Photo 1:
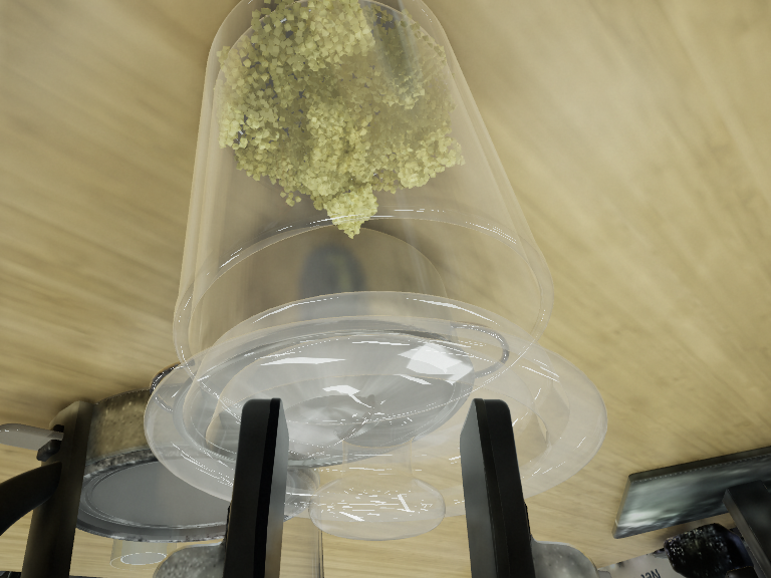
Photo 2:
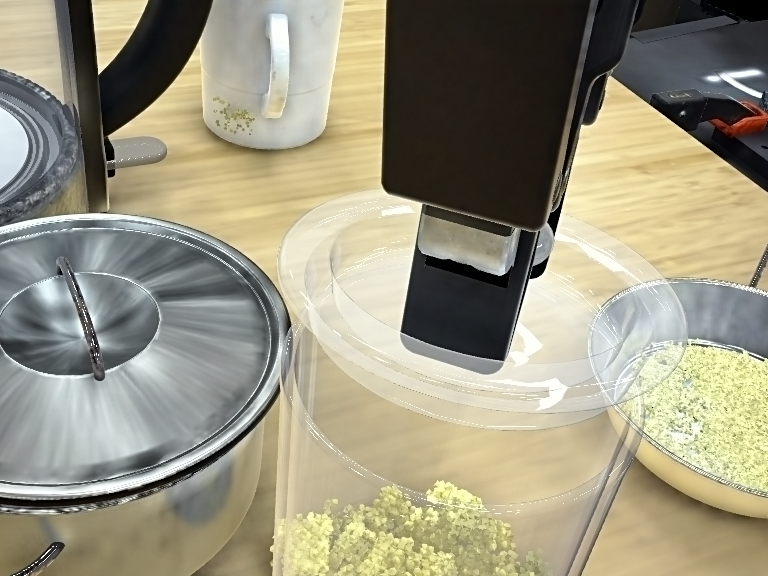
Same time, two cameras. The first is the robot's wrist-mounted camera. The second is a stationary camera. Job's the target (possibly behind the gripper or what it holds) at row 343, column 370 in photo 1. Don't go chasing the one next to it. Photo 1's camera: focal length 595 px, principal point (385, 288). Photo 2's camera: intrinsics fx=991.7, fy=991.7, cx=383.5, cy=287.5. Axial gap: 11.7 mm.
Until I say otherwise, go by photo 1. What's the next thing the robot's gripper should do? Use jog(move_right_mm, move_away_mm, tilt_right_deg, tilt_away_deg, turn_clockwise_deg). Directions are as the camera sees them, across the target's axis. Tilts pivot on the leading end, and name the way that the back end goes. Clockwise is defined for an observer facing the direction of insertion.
jog(0.0, -0.4, 7, 0, 0)
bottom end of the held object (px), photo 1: (377, 389)
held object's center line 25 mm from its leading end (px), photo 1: (377, 505)
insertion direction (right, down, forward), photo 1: [-0.14, -0.79, 0.60]
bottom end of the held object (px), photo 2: (470, 331)
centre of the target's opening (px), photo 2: (464, 369)
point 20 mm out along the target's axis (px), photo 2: (479, 303)
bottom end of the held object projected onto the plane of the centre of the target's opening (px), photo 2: (462, 368)
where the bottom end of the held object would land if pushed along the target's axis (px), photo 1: (370, 344)
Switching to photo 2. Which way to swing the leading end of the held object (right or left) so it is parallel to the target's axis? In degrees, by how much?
0.0°
